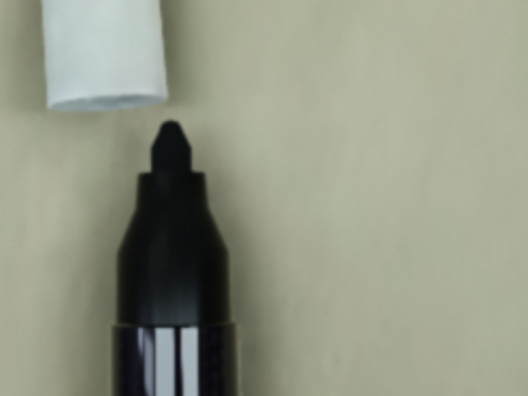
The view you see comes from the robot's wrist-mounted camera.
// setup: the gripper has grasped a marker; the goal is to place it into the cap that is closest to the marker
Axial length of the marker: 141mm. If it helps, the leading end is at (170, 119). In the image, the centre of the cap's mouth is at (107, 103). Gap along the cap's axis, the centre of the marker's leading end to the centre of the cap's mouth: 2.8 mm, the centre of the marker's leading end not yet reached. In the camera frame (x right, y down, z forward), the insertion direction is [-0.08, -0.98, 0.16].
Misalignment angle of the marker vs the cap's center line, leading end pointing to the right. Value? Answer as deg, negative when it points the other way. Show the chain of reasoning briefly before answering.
Leading end at (170, 119)
20 mm back along its center line: (173, 293)
If it were straight, that would be at (184, 292)
The difference has a component of 10.9 px to the left
At about 8.74 px/mm, that's 10.9 / 8.74 = 1.2 mm
Its rear end leans asin(1.2 / 20) = 3° that way, so its leading end points to the right
So: 3
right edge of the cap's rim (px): (166, 98)
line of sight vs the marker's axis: 82°
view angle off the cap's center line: 83°
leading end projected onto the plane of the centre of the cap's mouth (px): (168, 96)
